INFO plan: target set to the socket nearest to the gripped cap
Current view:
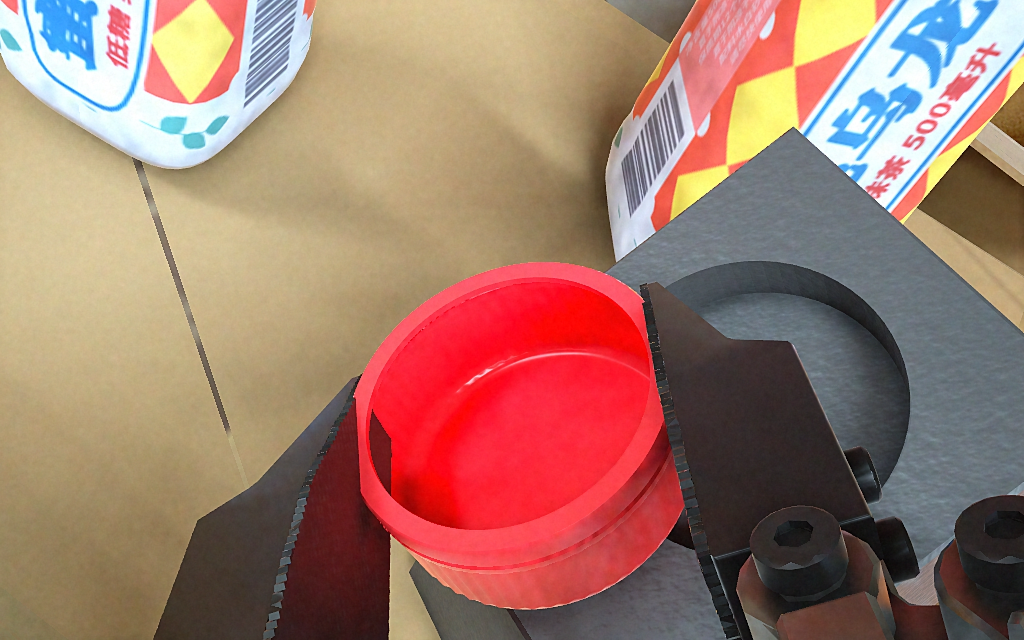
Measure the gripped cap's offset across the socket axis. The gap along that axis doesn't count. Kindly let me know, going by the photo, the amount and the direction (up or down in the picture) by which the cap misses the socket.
Down, 13.5 mm
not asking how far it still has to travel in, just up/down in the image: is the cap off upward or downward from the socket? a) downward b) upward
a
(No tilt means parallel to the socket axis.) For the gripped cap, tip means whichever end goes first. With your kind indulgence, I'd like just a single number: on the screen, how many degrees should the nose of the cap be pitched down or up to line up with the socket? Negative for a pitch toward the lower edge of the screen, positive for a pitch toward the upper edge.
+12°
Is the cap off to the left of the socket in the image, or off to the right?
It's off to the left.
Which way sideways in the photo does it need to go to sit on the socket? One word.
right
